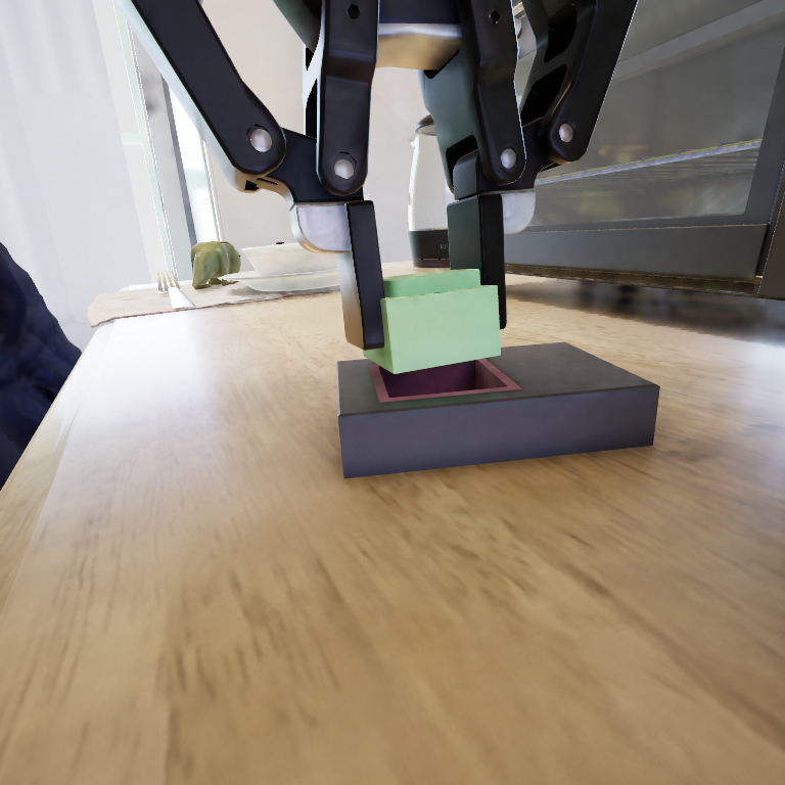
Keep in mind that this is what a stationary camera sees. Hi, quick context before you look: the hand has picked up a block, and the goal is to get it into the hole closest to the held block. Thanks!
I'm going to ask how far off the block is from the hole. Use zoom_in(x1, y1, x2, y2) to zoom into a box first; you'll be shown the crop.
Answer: zoom_in(300, 190, 580, 470)
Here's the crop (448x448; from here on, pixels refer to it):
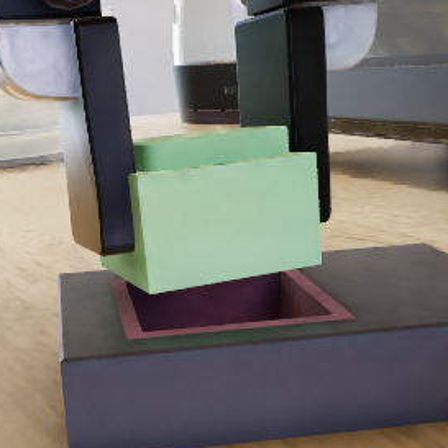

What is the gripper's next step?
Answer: Swing the block's rear end 3° to the right and 3° toward the viewer, pivoting on its bottom. Turn it 11° clockwise, as seen from its rear end. Move the block 2.7 mm to the right and 1.9 mm toward the viewer. Then slide it straight in.

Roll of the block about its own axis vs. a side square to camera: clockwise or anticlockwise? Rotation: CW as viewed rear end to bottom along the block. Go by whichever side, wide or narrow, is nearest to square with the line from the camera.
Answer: Anticlockwise
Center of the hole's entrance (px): [219, 296]
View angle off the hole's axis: 73°
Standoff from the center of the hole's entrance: 5.6 mm
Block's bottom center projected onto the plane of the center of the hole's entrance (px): [205, 294]
